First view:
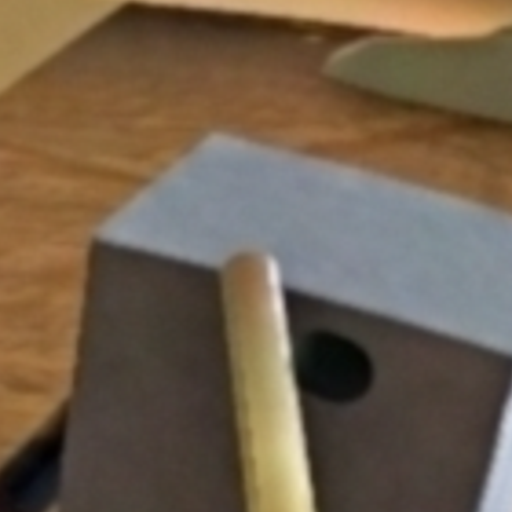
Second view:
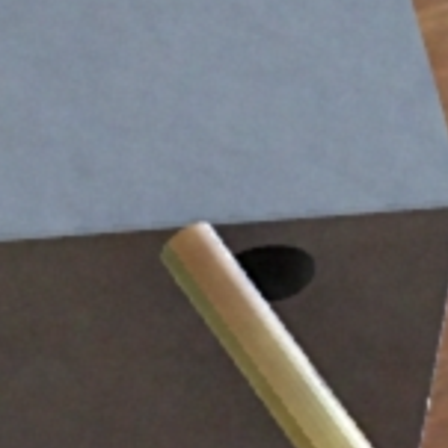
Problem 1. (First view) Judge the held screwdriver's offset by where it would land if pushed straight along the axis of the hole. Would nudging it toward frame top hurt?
Yes
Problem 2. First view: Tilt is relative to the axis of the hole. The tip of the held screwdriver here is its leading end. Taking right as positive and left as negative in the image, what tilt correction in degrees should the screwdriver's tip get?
20°
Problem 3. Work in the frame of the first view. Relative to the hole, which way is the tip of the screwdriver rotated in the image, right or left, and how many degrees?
Left, 20 degrees
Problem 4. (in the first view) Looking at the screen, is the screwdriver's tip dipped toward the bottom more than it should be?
No
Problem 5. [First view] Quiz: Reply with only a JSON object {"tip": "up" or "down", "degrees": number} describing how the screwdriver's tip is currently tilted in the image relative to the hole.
{"tip": "up", "degrees": 11}
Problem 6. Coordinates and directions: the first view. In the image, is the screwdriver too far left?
Yes
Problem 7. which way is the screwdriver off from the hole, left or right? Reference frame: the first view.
left
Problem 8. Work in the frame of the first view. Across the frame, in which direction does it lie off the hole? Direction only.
left
